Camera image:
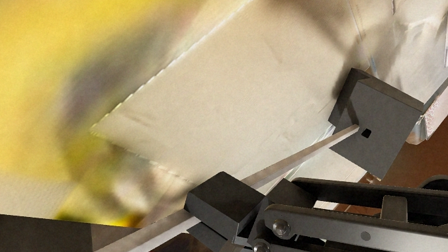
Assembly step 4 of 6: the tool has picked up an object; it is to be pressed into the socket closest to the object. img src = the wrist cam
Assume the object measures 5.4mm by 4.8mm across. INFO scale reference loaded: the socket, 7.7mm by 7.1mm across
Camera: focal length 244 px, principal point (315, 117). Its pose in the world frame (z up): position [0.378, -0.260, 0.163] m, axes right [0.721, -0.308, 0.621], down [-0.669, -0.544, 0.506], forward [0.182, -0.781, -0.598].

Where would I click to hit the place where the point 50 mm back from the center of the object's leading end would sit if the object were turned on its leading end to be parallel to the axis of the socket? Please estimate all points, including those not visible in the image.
(335, 144)
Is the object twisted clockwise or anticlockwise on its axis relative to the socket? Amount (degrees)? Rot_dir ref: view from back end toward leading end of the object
Hard to tell from this view: somewhere between 20° clockwise and 18° anticlockwise. A closer look or another angle would help.
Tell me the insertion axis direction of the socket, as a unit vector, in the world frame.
[0.58, -0.73, -0.37]
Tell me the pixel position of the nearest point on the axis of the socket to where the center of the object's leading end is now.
(365, 133)
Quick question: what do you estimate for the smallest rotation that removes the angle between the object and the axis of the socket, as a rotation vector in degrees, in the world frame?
[4, 3, -1]
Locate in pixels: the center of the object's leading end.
(356, 127)
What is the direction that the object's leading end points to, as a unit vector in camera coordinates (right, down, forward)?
[0.49, -0.15, 0.86]
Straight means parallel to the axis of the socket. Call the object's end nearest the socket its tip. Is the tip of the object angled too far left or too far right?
Too far right
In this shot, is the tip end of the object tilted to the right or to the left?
It's tilted to the right.
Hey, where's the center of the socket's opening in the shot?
(366, 132)
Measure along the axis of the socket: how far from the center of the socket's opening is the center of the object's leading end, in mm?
Unclear from this far: about 0 to 21 mm. A closer look would settle it.
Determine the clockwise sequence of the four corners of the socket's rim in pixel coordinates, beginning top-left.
(364, 127), (372, 131), (367, 138), (360, 134)
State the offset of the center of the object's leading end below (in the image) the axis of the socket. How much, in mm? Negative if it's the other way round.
-4.4
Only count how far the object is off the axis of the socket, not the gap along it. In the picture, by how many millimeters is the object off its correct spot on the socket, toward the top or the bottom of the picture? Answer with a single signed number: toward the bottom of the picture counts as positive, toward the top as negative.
-4.4 mm
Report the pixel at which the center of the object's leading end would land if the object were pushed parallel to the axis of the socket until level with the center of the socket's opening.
(356, 127)
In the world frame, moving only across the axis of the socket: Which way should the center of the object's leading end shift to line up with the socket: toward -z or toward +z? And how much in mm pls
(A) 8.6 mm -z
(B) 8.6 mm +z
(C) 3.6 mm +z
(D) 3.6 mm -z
B
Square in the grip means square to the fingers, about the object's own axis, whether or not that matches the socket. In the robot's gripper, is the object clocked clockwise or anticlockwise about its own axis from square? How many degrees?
Unclear from this view: somewhere between 9° clockwise and 30° anticlockwise. I'd look again from closer, or from another side.
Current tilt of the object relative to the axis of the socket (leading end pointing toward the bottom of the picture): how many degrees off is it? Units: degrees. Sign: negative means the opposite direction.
1
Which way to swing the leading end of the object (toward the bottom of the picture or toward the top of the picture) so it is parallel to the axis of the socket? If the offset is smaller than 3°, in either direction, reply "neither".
neither
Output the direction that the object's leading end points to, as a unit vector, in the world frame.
[0.61, -0.74, -0.28]
